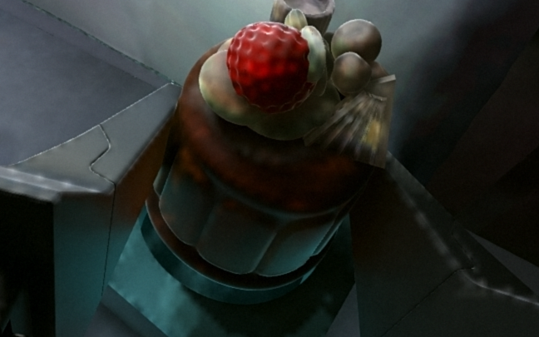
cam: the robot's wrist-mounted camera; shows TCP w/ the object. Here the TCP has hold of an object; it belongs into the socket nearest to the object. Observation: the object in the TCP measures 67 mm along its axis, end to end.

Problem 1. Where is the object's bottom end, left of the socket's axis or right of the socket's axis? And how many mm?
Right, 0.8 mm
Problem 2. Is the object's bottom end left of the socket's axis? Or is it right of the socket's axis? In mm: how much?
Right, 0.8 mm
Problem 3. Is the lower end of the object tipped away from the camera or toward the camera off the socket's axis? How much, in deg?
0.0 degrees
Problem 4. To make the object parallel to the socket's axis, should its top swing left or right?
Left
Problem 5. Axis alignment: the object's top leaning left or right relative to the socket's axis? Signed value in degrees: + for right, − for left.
3.9
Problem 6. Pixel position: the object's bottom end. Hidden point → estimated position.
(244, 195)
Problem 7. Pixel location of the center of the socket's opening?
(237, 208)
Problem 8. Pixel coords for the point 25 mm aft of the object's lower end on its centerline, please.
(268, 150)
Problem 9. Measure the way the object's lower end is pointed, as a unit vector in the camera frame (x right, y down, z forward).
[-0.24, 0.55, 0.80]
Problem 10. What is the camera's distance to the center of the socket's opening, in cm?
14.4 cm
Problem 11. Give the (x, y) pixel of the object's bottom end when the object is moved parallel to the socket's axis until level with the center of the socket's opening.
(240, 208)
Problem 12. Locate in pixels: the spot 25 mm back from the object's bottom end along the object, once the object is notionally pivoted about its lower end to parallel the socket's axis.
(262, 148)
